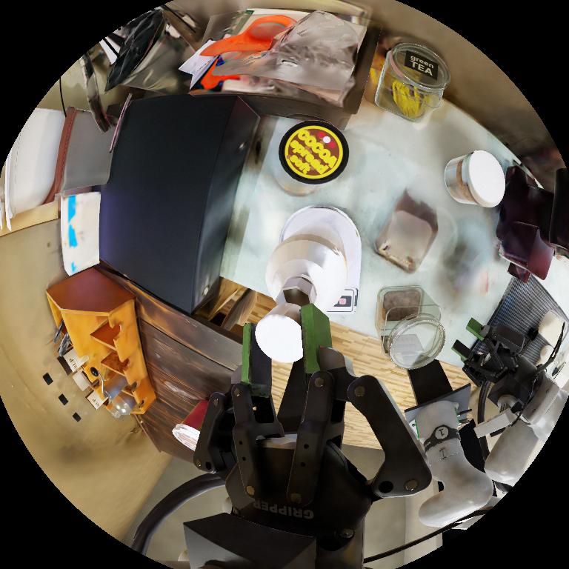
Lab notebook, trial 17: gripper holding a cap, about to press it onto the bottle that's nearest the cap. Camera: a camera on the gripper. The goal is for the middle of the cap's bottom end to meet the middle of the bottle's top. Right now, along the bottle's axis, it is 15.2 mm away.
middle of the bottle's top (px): (294,303)
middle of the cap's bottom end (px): (290,326)
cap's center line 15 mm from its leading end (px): (282,337)
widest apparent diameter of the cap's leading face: 50 px
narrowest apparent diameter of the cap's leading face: 41 px
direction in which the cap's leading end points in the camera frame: [0.36, -0.27, 0.89]
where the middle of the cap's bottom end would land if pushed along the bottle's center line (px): (294,315)
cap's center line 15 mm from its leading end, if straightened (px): (285,339)
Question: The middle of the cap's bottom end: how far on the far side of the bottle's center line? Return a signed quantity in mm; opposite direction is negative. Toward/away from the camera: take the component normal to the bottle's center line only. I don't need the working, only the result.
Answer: +8.3
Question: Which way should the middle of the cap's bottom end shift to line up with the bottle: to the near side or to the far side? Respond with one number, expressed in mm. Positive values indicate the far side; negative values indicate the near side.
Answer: -8.3
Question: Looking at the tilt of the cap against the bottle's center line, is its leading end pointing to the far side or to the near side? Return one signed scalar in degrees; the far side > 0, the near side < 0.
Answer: +2
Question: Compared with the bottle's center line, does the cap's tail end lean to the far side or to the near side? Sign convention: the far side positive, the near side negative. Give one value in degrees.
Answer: -2
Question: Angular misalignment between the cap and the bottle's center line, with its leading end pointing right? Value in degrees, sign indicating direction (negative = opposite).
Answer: +9
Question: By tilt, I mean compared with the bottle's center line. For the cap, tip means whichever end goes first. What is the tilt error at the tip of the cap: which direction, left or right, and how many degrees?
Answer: Right, 9°
